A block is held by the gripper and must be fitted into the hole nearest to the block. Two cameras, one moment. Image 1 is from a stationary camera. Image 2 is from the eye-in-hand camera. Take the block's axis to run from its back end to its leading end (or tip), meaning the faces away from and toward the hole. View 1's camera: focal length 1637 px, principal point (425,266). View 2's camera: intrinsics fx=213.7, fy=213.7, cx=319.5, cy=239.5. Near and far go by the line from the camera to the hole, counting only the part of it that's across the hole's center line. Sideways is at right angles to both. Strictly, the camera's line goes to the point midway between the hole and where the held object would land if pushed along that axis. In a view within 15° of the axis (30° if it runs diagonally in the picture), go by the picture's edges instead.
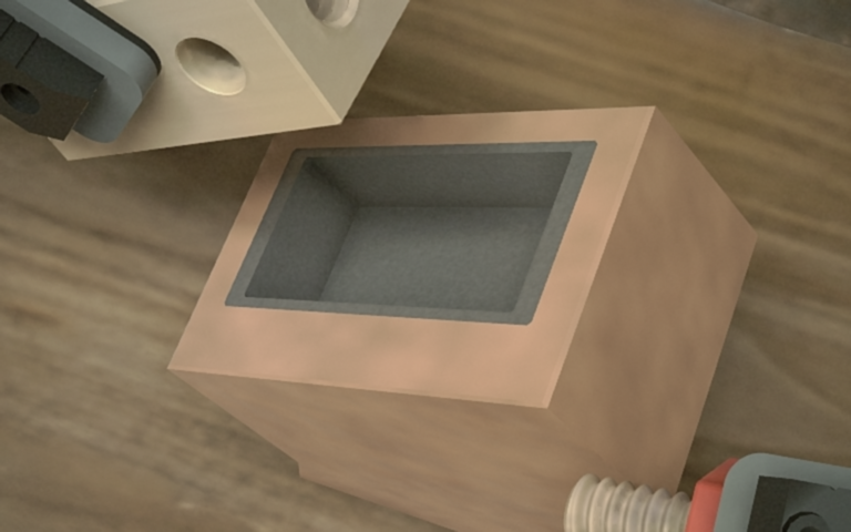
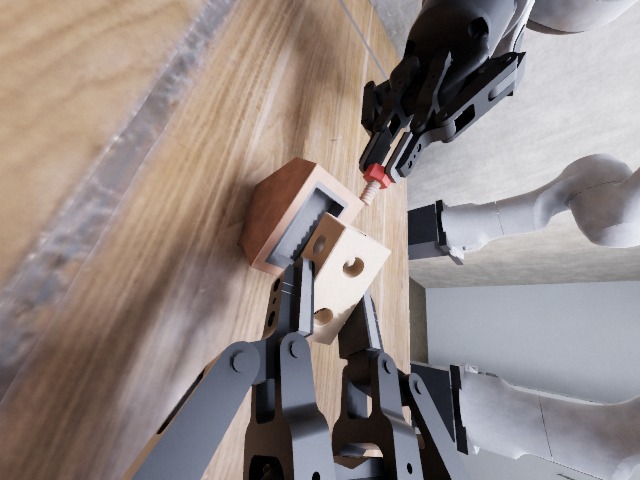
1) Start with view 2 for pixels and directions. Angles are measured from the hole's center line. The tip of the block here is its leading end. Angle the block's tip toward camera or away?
toward
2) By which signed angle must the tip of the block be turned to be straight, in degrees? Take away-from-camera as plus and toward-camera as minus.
-10°
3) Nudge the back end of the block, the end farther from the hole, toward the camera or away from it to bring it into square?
Away from it
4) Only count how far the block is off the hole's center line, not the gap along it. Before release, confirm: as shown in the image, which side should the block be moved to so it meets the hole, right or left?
Right
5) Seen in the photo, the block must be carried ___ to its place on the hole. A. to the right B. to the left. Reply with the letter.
A
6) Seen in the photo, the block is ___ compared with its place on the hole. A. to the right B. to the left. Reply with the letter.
B
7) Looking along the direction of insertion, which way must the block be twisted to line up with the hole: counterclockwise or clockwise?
clockwise
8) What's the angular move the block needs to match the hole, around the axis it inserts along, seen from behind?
5 degrees clockwise
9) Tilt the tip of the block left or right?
Left
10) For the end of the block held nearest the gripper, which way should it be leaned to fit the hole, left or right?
right
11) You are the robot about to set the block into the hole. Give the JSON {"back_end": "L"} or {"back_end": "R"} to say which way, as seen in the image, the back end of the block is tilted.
{"back_end": "L"}
